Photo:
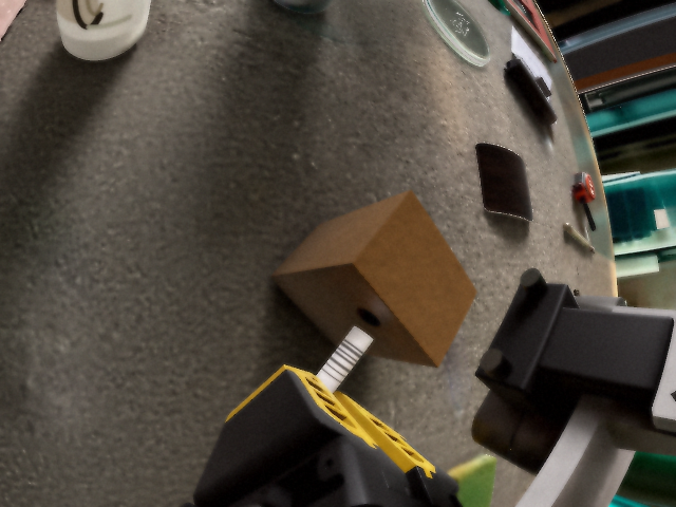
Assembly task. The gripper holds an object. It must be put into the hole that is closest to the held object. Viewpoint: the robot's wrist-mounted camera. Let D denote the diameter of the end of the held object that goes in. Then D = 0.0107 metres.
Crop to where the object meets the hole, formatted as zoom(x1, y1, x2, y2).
zoom(310, 280, 430, 400)
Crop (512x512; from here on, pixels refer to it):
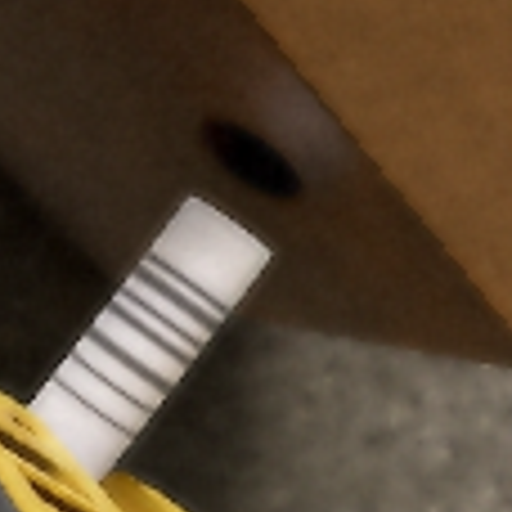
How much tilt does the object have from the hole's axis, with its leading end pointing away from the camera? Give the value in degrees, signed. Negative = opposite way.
-14.7
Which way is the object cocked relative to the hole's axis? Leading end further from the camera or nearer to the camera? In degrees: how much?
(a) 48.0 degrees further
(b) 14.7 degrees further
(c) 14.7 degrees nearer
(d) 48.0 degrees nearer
c
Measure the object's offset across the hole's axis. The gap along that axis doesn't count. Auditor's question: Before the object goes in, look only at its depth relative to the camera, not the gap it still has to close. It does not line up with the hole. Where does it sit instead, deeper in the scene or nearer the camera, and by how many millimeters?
Nearer the camera, 5 mm
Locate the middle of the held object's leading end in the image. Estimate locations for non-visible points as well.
[230, 225]
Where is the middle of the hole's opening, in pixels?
[250, 159]
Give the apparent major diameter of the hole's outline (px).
122
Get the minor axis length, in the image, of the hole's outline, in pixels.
47
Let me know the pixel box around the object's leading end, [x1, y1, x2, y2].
[189, 195, 271, 255]
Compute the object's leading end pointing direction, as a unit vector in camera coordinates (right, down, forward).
[0.60, -0.76, 0.23]
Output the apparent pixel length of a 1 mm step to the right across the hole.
8.9
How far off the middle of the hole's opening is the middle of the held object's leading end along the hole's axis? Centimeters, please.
0.9 cm
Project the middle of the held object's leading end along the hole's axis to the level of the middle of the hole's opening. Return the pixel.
[277, 159]
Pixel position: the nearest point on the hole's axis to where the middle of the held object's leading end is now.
[203, 224]
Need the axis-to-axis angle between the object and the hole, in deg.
14.7
